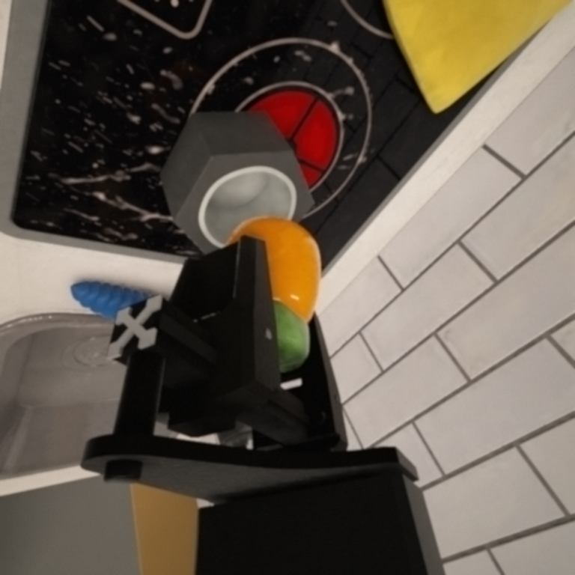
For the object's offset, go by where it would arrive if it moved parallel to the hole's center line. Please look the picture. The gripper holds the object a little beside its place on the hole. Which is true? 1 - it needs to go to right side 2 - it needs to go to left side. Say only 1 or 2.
2
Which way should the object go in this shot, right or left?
It should go left.
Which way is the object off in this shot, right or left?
It's off to the right.
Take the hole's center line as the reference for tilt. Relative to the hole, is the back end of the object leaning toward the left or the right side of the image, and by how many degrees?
Toward the left side, 28.5 degrees
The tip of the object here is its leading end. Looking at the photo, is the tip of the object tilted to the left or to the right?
To the right.
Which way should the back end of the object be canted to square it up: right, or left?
It should be canted right.
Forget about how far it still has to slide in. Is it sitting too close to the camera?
Yes
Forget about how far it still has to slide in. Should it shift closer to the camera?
No
